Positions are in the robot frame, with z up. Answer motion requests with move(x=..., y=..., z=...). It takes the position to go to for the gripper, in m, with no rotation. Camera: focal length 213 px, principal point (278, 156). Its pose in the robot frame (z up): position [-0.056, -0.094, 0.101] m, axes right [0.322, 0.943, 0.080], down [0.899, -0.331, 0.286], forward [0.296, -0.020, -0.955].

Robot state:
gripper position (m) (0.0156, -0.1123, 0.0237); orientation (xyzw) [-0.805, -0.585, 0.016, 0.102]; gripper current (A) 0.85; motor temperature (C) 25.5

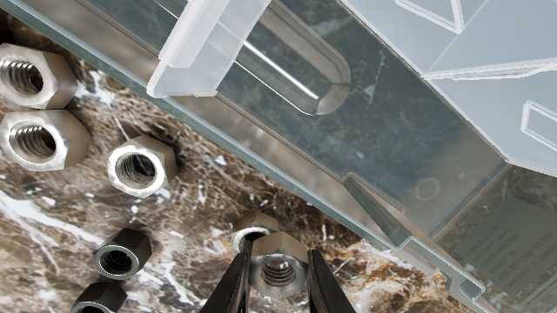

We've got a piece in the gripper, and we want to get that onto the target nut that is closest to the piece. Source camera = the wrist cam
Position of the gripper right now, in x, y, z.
(0.0156, -0.1123, 0.0237)
